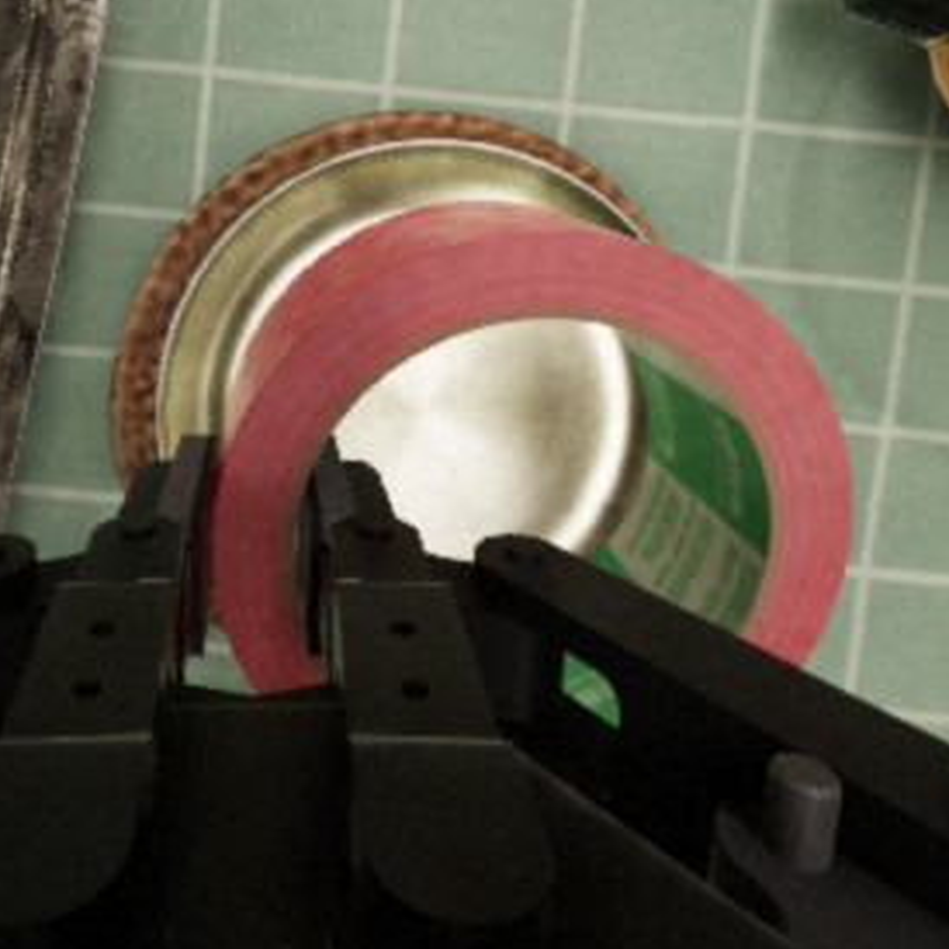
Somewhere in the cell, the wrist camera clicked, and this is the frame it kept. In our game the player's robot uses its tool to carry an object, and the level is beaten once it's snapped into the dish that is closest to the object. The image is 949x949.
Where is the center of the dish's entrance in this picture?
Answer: [433, 419]

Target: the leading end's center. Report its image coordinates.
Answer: [466, 445]

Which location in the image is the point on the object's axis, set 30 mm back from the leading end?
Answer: [507, 513]

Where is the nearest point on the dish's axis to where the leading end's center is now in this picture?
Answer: [465, 451]

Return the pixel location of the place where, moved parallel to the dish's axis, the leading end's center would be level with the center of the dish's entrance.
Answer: [434, 414]

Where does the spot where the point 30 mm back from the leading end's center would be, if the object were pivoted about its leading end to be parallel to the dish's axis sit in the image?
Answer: [507, 485]

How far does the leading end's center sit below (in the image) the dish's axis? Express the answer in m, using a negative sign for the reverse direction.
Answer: -0.001

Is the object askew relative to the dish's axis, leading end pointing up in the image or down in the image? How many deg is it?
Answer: up, 10°

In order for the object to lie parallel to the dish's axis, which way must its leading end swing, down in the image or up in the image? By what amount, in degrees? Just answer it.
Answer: down, 10°

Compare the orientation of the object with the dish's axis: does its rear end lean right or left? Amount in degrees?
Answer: 0°

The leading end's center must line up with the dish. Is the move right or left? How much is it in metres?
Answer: 0.000 m

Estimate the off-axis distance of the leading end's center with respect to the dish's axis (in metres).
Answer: 0.001 m
